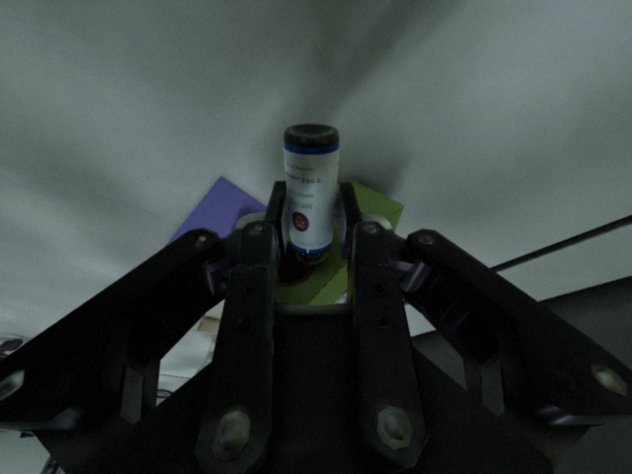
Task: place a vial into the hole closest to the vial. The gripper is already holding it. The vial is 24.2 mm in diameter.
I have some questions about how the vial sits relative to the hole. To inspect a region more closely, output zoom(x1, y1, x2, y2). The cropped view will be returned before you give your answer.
zoom(200, 60, 450, 310)
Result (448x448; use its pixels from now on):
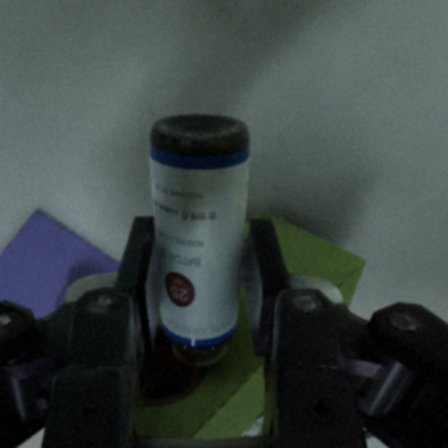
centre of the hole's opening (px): [158, 362]
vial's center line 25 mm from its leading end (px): [199, 285]
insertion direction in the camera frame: [0.00, 0.67, 0.74]
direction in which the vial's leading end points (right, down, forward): [-0.01, 0.78, 0.63]
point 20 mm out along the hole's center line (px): [152, 323]
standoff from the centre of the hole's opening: 5 mm
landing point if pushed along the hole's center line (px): [199, 354]
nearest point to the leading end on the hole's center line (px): [156, 354]
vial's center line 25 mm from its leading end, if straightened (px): [198, 293]
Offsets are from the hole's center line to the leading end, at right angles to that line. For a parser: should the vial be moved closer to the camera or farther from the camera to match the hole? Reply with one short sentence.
It should be moved closer to the camera.
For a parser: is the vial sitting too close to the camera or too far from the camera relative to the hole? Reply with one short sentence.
It is too far from the camera.
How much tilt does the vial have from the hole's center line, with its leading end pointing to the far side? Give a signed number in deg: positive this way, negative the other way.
-9
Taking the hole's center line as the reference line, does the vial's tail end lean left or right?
right
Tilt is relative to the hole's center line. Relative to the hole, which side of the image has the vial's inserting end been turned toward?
Left
